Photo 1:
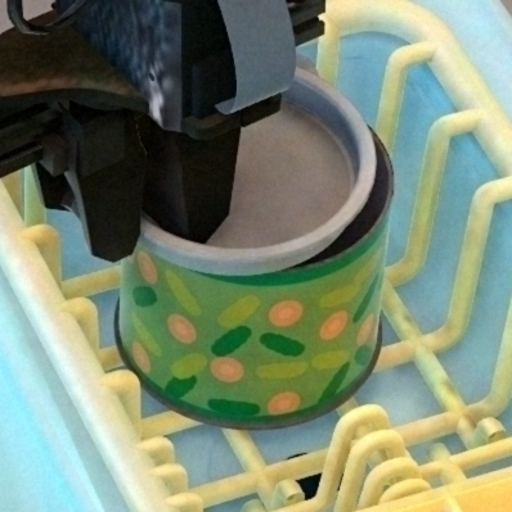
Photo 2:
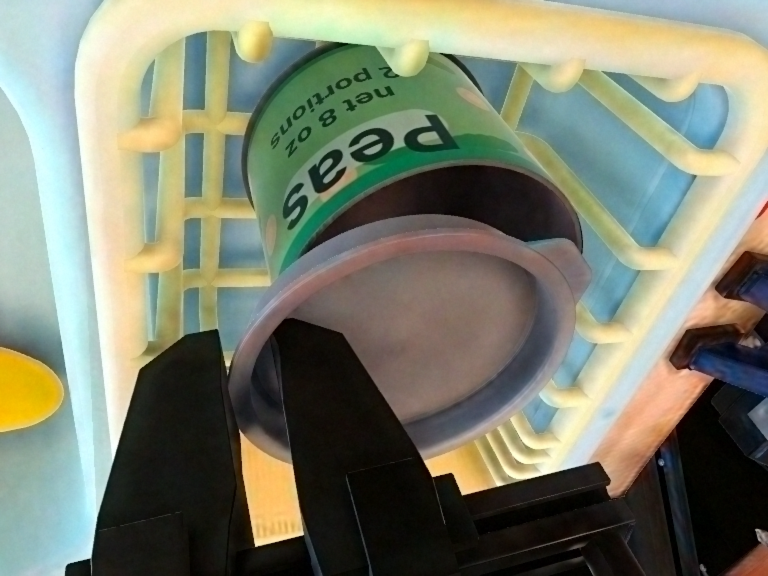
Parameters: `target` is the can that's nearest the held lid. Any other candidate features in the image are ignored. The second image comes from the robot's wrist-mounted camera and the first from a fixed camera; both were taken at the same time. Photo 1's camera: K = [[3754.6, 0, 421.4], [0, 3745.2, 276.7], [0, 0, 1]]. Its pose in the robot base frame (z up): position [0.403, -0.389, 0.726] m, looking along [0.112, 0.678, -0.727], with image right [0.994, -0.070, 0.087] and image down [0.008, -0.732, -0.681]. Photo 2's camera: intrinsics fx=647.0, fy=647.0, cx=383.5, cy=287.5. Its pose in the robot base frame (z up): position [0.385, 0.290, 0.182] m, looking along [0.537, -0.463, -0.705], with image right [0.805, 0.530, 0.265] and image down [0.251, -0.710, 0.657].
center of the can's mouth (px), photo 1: (260, 175)
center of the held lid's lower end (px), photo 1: (232, 183)
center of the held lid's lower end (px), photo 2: (395, 333)
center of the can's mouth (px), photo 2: (436, 297)
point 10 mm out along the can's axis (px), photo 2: (453, 332)
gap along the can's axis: 5 mm
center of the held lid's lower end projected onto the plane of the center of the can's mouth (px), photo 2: (388, 315)
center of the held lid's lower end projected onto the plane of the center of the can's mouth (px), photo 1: (231, 198)
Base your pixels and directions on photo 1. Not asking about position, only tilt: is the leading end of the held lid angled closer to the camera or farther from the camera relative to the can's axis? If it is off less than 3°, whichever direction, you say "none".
none
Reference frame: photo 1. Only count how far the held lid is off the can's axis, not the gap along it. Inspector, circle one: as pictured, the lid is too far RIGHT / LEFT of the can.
Left
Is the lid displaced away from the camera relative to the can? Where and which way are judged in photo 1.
No
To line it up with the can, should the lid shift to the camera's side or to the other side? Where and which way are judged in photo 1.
the other side
